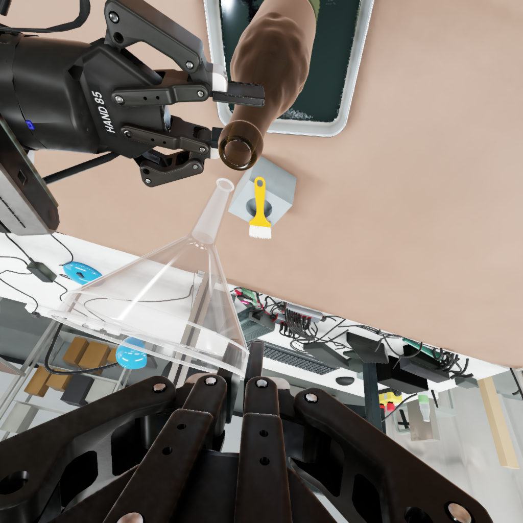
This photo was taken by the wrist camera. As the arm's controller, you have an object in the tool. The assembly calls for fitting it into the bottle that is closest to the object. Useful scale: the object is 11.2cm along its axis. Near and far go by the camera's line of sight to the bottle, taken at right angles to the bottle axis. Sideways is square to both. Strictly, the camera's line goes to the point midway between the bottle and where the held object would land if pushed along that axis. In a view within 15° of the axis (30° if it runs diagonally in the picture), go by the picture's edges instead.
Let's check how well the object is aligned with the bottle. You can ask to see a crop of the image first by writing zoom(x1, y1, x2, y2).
zoom(170, 90, 300, 220)
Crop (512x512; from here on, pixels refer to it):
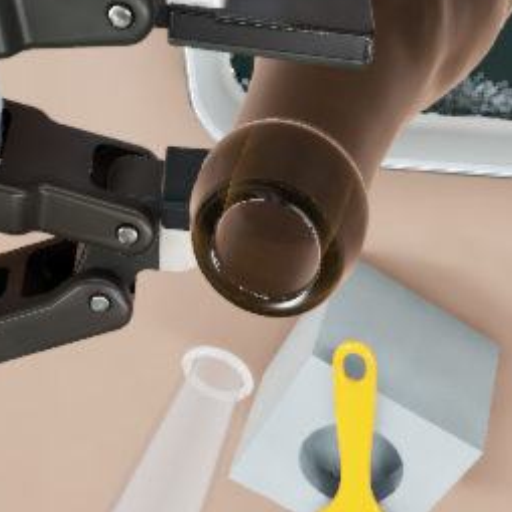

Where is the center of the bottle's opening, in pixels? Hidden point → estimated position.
(266, 252)

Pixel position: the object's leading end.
(219, 370)

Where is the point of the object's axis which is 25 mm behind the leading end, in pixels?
(168, 488)

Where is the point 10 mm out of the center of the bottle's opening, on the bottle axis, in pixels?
(254, 284)

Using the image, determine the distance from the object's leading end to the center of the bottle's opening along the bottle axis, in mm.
31 mm

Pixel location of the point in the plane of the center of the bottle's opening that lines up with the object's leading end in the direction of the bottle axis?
(260, 265)

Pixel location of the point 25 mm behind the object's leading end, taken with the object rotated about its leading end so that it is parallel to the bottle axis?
(180, 470)

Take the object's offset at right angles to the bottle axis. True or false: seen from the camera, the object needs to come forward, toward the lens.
True

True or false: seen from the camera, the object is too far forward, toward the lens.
False

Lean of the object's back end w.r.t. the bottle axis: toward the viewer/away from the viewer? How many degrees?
away, 13°

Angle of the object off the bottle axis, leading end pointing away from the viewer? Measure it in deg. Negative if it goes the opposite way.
-13
